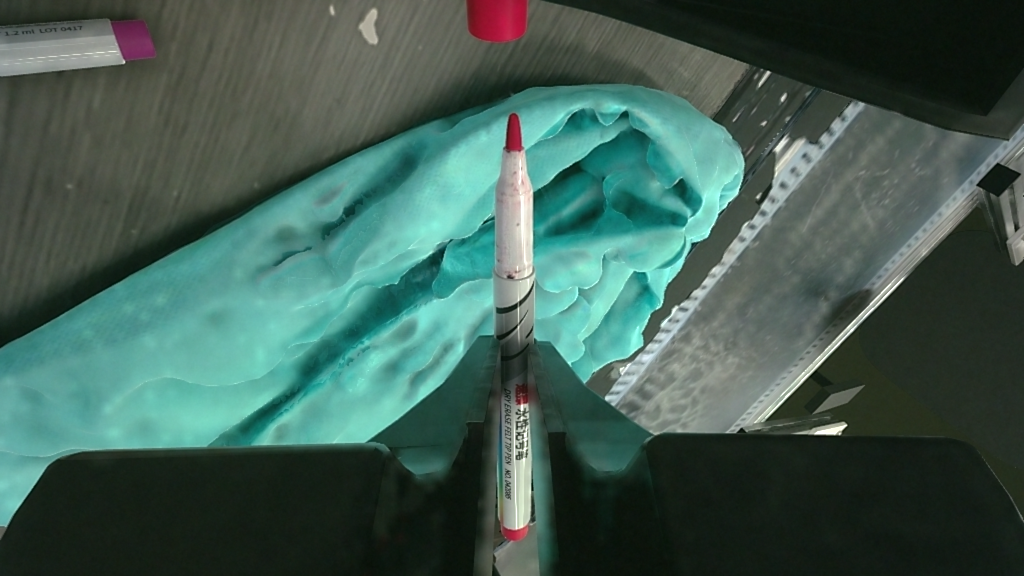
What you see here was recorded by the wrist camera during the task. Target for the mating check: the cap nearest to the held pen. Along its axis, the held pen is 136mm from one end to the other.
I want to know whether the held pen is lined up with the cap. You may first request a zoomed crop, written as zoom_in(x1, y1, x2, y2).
zoom_in(370, 0, 700, 330)
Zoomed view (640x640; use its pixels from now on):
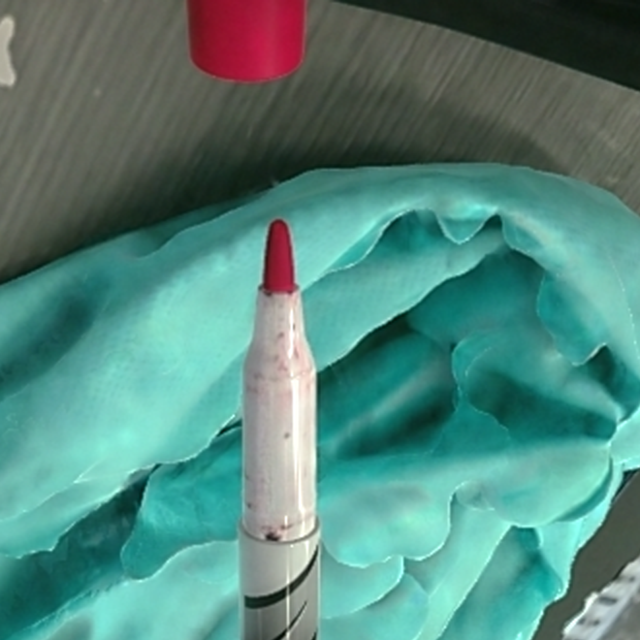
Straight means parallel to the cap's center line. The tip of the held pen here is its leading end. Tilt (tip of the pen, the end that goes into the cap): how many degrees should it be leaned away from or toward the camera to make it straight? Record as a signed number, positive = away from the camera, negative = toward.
-15.2°
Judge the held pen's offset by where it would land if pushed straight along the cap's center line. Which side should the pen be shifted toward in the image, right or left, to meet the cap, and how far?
Left, 3.3 mm
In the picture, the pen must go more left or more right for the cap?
More left
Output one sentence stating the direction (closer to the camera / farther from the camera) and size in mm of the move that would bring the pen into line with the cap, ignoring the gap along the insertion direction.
Move it 4.3 mm farther from the camera.
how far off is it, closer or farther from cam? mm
closer, 4.3 mm
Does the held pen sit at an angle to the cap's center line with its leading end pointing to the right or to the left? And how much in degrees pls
left, 0.9°
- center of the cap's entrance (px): (246, 57)
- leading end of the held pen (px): (278, 219)
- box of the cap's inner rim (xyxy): [198, 36, 294, 78]
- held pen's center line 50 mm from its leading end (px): (279, 616)
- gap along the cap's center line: 14.5 mm
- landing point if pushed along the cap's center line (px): (281, 78)
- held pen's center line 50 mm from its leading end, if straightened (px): (272, 549)
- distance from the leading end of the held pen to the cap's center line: 5.4 mm
